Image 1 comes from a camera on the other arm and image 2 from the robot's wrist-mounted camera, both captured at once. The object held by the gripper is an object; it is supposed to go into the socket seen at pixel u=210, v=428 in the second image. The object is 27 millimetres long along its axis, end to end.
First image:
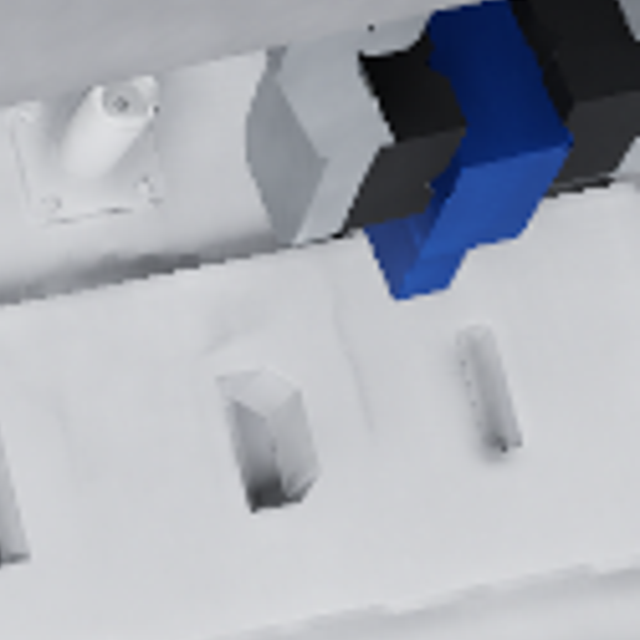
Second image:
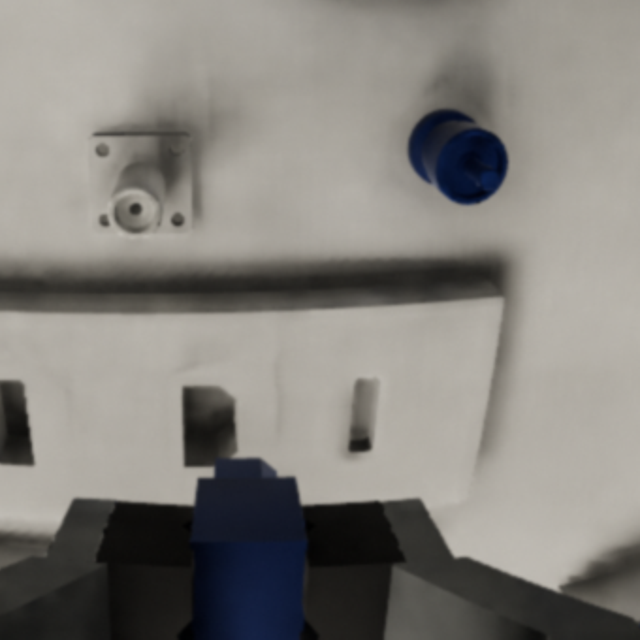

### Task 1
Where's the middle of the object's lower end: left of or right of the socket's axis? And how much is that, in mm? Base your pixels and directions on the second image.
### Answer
Right, 4.3 mm
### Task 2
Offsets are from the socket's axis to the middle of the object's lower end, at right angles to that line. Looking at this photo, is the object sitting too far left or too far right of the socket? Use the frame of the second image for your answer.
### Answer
It's sitting too far right.
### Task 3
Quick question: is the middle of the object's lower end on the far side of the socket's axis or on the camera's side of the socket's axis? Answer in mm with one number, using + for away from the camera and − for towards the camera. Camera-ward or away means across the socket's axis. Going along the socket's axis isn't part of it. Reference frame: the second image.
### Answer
-10.0
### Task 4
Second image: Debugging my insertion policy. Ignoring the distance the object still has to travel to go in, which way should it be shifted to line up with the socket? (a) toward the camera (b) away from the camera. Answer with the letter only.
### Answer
b
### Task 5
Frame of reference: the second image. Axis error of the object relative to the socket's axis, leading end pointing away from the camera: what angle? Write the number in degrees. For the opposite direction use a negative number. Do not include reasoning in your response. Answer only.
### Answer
14
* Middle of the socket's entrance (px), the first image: (272, 436)
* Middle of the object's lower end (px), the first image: (405, 237)
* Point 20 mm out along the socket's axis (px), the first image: (339, 375)
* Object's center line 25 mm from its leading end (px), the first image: (479, 90)
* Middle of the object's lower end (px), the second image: (245, 510)
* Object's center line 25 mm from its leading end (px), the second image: (247, 613)
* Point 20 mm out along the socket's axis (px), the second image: (214, 497)
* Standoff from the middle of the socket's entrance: 34.9 mm
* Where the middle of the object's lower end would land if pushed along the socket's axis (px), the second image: (231, 381)
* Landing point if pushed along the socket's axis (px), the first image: (281, 355)
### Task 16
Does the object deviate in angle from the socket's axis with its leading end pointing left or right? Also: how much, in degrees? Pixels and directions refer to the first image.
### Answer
Right, 6 degrees
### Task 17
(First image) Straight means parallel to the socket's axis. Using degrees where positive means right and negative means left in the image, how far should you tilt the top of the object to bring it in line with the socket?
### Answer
6°
